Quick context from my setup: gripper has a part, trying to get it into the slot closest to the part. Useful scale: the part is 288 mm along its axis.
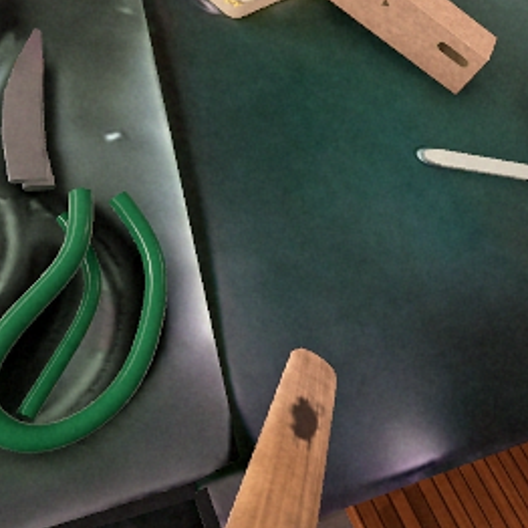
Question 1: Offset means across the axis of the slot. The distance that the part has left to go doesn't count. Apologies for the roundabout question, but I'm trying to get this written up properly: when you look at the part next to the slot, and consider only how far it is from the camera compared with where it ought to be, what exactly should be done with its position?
Move it closer to the camera
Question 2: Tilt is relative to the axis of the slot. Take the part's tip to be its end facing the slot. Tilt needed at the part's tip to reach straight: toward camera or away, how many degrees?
Toward, 28°
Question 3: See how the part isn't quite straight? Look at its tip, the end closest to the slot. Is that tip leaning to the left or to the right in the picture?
Left
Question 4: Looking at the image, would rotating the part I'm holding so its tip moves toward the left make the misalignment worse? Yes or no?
Yes
